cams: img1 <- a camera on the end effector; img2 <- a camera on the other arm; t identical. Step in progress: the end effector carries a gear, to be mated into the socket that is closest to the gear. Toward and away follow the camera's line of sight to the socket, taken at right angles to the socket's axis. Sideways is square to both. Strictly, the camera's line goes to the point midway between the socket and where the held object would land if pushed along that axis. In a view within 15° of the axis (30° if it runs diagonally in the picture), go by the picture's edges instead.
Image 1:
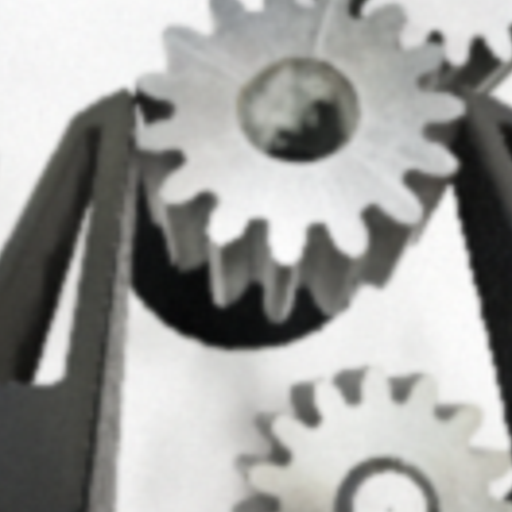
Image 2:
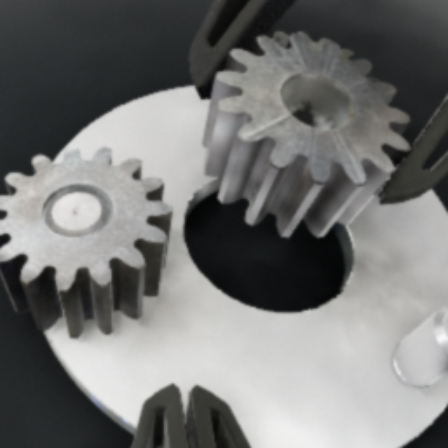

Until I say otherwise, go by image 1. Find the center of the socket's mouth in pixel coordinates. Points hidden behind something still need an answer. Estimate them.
[245, 214]

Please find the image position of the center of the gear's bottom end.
[287, 191]

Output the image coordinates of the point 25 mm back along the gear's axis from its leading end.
[297, 113]

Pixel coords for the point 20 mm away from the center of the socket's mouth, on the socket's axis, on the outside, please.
[256, 187]

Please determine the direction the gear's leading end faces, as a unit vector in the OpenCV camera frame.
[0.02, 0.36, 0.93]

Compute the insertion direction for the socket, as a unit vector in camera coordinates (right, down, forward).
[-0.06, 0.20, 0.98]

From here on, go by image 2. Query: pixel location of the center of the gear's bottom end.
[286, 163]

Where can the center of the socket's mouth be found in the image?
[271, 234]

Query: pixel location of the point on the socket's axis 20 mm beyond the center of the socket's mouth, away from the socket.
[291, 191]

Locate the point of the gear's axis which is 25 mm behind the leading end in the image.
[316, 104]

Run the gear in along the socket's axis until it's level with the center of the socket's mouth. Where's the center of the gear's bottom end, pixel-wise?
[263, 222]

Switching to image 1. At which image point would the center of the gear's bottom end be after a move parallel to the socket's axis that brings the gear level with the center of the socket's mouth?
[267, 225]

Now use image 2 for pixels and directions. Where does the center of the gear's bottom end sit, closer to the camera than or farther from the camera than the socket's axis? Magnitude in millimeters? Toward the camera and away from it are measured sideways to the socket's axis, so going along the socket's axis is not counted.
farther, 2.9 mm

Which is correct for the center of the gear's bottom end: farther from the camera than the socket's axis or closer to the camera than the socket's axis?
farther

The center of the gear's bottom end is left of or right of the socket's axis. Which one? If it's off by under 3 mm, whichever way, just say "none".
left

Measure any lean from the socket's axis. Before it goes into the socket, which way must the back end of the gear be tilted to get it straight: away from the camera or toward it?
The back end must be tilted 10.5° away from the camera.
